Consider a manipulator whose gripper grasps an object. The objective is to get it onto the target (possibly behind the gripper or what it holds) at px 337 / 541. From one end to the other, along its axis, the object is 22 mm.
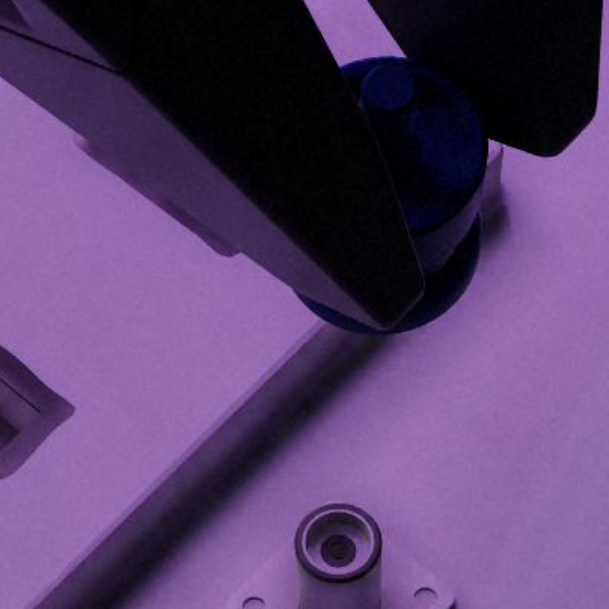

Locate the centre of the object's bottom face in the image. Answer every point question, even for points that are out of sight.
[379, 247]
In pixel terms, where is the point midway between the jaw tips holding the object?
[441, 199]
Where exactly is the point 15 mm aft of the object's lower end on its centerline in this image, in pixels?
[385, 145]
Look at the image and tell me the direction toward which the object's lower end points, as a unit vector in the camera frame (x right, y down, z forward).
[0.04, 0.28, 0.96]
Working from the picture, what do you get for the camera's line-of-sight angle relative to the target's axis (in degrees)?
24.7
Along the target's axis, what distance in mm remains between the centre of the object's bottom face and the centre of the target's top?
49.9 mm
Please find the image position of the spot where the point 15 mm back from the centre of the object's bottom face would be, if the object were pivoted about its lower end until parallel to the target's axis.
[381, 122]
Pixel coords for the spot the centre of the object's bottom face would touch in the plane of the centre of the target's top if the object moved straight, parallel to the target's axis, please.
[375, 534]
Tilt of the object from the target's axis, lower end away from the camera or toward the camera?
away
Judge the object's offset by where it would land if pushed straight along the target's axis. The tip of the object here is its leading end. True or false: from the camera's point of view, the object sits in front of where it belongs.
False
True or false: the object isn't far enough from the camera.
False
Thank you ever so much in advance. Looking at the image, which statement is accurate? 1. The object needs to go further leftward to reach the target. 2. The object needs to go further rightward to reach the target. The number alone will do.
1
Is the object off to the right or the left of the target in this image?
The right
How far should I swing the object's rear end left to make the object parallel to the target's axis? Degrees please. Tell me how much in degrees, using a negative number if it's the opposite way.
1.0
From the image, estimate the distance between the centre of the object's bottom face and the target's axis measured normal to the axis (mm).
3.6
